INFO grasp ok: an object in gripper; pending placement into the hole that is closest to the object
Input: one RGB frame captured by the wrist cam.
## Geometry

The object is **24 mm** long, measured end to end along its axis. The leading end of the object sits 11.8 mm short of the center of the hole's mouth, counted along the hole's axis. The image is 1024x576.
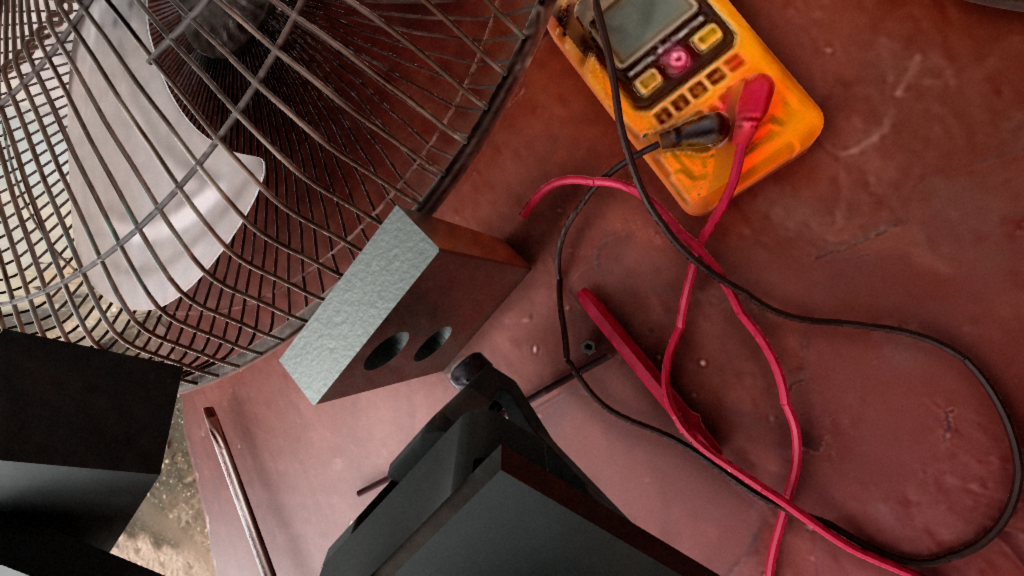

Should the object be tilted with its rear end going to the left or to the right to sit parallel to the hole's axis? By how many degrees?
0 degrees
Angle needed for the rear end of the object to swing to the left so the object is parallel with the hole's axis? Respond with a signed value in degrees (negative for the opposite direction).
0
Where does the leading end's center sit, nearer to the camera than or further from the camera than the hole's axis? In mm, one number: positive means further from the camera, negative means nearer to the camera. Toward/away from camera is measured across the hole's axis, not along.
9
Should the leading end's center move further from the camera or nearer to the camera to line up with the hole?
nearer
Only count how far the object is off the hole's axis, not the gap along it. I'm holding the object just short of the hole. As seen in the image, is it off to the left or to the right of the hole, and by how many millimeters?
To the right, 4 mm
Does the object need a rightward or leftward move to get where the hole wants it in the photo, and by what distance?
Leftward, 4 mm
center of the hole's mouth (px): (433, 344)
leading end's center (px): (463, 364)
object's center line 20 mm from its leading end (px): (496, 401)
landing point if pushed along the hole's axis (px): (444, 343)
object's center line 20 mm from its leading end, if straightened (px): (496, 401)
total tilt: 0 degrees
